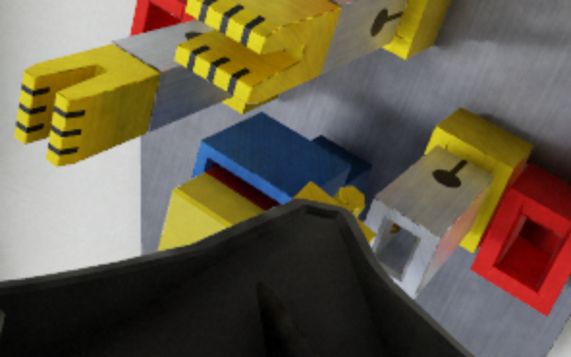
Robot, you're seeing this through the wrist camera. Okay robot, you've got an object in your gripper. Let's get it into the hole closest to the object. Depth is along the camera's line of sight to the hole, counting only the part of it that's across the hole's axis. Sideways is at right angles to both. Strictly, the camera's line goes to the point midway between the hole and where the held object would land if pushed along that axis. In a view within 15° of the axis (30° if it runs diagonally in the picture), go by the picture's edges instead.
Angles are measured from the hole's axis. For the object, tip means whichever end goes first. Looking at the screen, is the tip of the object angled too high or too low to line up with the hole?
Too high
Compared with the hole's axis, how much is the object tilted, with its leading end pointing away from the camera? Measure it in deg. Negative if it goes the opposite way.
8
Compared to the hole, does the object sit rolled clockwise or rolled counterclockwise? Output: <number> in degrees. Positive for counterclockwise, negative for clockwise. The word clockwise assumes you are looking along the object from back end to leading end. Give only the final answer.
-14
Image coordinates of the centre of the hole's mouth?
[393, 249]
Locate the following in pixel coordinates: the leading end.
[346, 205]
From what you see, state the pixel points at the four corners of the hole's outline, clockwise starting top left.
[385, 218], [418, 238], [400, 280], [368, 259]
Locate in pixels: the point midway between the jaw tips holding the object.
[257, 256]
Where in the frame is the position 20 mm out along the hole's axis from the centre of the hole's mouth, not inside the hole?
[356, 285]
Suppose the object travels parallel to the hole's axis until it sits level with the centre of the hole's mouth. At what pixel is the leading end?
[353, 200]
